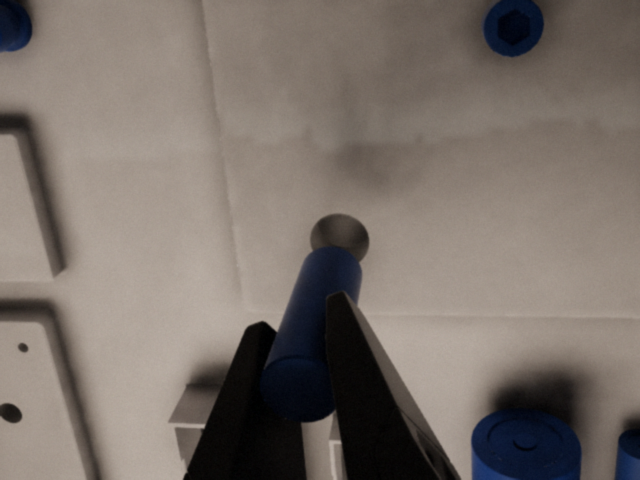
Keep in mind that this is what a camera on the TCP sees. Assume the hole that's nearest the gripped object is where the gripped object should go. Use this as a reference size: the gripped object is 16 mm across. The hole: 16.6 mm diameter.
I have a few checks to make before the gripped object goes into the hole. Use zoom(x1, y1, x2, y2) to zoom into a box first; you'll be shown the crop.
zoom(230, 210, 480, 460)
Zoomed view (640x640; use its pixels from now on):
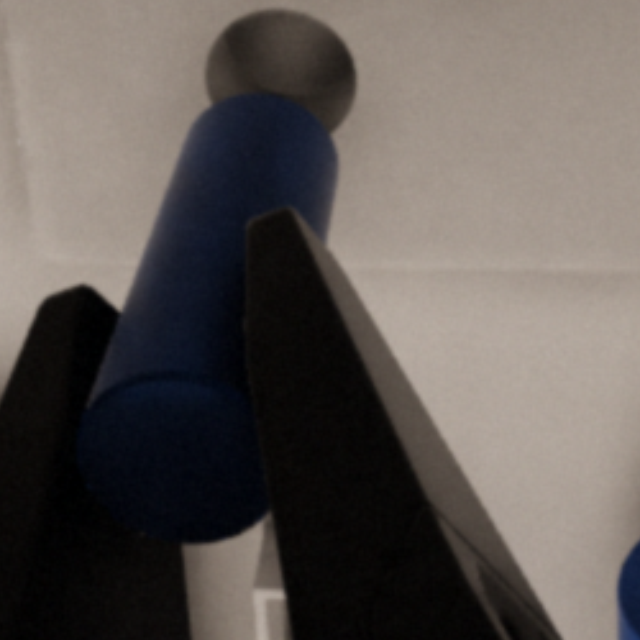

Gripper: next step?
It's lined up and straight, so push it straight in.

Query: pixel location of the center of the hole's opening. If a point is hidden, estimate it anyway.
(280, 79)

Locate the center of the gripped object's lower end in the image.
(260, 162)

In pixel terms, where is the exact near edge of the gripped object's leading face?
(279, 94)

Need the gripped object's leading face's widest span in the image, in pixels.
158 px

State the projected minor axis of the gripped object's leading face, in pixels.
139 px

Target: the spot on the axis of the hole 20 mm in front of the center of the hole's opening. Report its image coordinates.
(257, 163)

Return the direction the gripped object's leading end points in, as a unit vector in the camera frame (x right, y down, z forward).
[0.14, -0.41, 0.90]

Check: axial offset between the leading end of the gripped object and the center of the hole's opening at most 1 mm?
No

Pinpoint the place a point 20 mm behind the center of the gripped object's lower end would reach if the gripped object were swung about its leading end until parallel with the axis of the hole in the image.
(231, 265)

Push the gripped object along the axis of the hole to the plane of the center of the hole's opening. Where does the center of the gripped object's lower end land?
(283, 79)

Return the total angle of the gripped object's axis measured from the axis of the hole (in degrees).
0°
